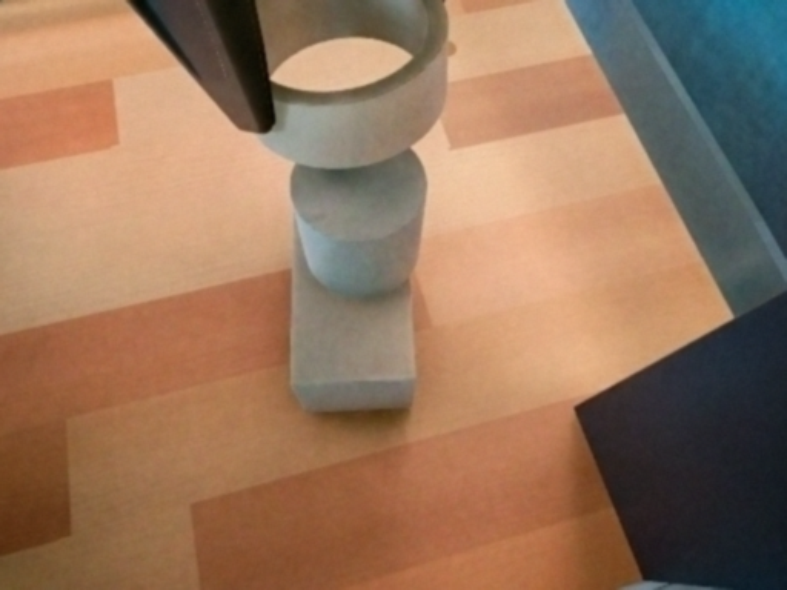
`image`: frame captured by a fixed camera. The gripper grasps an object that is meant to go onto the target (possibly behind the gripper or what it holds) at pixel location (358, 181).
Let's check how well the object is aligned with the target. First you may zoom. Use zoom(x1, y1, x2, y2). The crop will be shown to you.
zoom(150, 0, 500, 350)
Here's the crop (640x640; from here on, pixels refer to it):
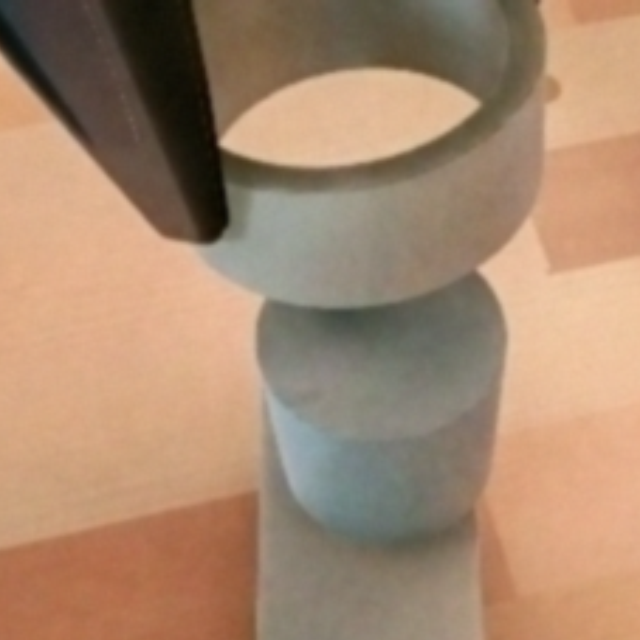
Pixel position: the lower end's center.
(357, 169)
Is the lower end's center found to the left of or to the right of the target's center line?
left
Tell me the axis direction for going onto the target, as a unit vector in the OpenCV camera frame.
[-0.02, 0.41, 0.91]
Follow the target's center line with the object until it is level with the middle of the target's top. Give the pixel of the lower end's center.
(363, 242)
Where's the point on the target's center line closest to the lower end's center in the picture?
(377, 264)
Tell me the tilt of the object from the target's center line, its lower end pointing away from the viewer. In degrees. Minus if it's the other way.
-5.9
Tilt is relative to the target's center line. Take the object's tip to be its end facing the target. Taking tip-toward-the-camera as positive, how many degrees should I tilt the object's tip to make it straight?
-5.9 degrees
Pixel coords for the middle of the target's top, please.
(381, 332)
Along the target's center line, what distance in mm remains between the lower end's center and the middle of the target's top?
12.0 mm
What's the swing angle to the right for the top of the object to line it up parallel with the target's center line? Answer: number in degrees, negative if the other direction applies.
4.1
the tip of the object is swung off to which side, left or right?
right
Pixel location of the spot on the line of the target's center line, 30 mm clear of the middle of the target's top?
(369, 134)
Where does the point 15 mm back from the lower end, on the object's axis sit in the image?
(337, 46)
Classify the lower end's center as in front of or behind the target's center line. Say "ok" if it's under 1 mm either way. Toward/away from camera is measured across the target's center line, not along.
behind
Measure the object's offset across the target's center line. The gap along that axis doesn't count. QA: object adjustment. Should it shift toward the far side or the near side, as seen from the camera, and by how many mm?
Near side, 13.0 mm
